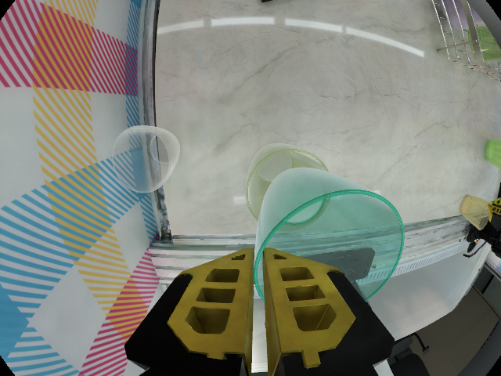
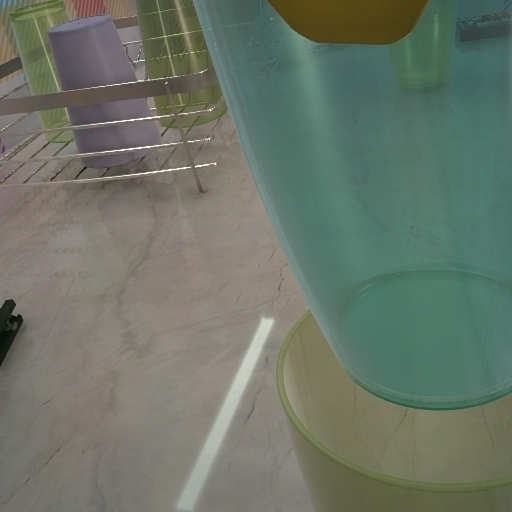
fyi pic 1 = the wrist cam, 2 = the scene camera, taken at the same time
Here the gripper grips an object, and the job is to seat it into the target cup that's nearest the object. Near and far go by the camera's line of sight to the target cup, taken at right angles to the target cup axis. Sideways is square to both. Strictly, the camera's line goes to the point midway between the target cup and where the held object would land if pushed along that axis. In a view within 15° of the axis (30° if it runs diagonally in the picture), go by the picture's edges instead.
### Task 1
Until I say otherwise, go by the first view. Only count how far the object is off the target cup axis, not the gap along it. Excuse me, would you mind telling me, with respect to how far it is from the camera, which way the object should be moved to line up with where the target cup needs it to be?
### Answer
Nearer the camera
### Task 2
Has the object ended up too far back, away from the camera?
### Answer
Yes
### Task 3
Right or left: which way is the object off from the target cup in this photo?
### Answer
It's off to the right.
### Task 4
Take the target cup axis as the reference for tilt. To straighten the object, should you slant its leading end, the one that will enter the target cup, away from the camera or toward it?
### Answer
toward
